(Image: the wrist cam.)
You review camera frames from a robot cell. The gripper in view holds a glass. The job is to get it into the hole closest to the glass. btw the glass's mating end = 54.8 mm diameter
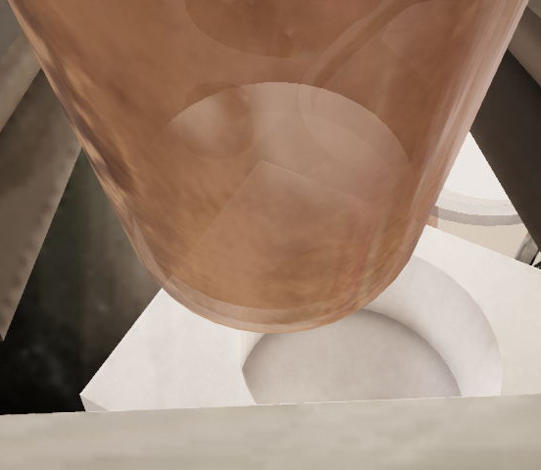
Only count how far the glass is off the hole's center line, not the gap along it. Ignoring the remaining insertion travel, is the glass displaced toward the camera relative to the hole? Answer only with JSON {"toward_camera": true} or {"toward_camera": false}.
{"toward_camera": false}
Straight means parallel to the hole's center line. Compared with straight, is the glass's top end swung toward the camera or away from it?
The top end is swung toward the camera.
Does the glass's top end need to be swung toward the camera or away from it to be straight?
The top end needs to be swung away from the camera.
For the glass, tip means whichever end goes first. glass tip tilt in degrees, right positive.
2
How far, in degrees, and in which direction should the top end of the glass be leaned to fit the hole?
2° to the right
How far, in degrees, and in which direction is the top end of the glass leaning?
2° to the left
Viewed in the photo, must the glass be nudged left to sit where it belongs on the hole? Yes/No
No
